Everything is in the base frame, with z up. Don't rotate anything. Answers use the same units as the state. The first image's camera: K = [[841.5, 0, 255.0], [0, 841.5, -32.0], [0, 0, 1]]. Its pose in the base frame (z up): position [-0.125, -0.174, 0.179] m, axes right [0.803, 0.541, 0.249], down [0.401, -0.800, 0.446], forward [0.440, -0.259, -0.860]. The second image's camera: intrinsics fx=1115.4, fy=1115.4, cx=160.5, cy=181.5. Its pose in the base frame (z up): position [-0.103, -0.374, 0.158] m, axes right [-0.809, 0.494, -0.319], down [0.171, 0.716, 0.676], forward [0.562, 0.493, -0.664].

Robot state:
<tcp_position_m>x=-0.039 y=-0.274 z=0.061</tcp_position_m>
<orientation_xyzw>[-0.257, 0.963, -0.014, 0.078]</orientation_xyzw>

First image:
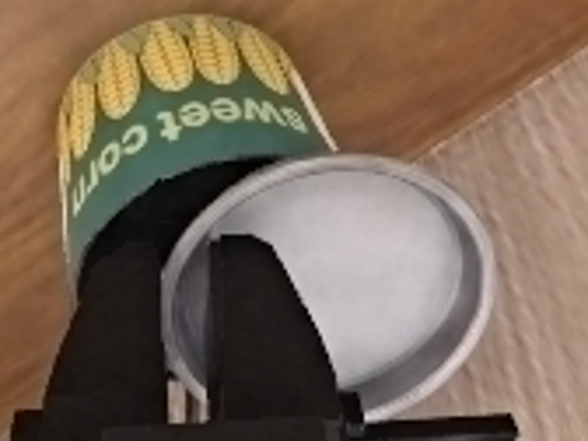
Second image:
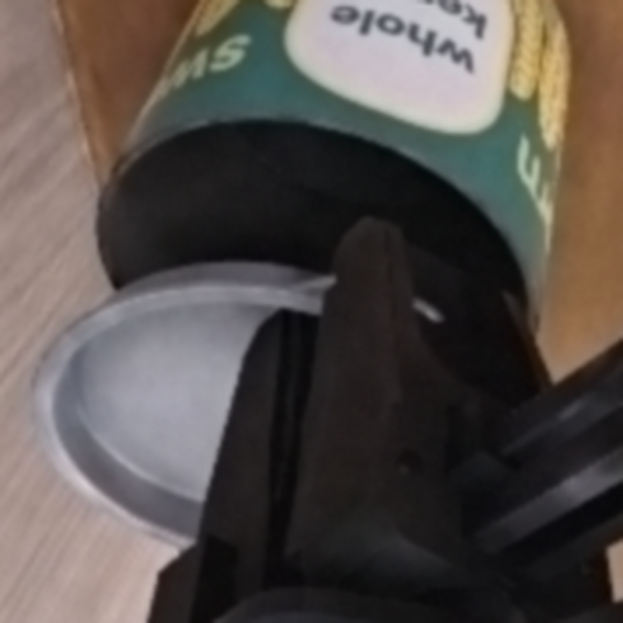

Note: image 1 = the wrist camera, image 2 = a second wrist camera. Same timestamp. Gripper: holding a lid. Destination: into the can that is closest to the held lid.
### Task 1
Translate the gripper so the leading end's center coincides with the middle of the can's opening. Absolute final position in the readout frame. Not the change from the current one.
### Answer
x=-0.051 y=-0.287 z=0.052

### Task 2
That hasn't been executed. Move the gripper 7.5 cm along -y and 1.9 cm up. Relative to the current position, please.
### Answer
x=0.000 y=-0.075 z=0.019

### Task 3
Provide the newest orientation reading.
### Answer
[-0.257, 0.963, -0.014, 0.078]
